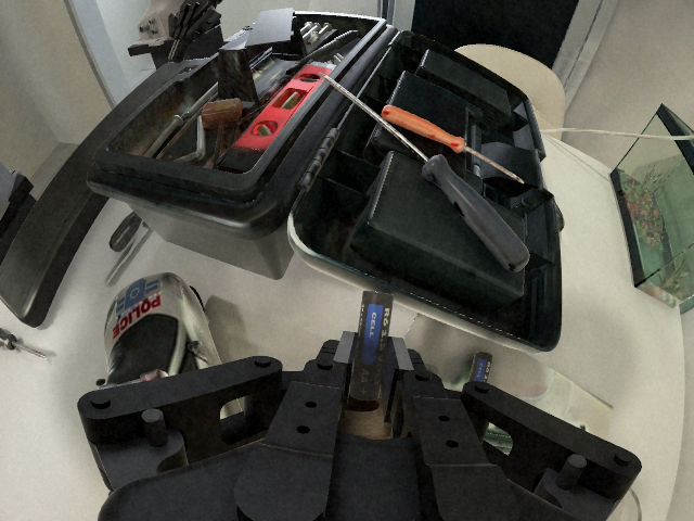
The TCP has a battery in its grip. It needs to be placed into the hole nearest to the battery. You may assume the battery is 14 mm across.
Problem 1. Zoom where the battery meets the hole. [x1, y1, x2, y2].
[280, 300, 450, 470]
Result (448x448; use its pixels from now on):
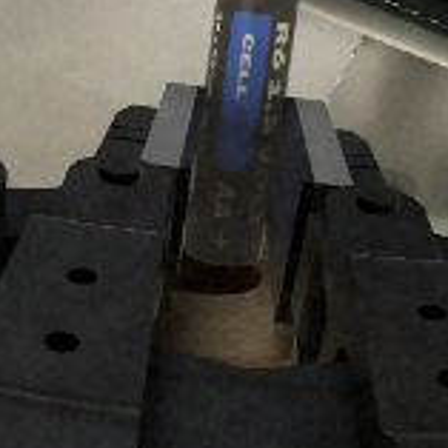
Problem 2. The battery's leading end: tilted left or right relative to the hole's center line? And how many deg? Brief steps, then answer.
Leading end at (220, 257)
30 mm back along its center line: (245, 93)
If it were straight, that would be at (241, 93)
The difference has a component of 3.8 px right
At about 5.9 px/mm, that's 3.8 / 5.9 = 0.6 mm
Its tail end leans asin(0.6 / 30) = 1° that way, so its leading end points left
Final answer: 1 degree left
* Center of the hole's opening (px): (205, 272)
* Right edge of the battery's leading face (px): (260, 262)
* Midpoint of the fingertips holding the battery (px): (236, 160)
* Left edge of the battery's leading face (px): (180, 251)
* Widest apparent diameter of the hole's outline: 115 px
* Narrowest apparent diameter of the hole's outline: 42 px
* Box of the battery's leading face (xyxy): [180, 243, 260, 272]
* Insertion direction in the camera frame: [-0.11, 0.99, -0.08]
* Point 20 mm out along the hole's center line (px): (219, 163)
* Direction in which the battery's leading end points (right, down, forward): [-0.13, 0.99, -0.09]
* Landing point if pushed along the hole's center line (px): (219, 267)
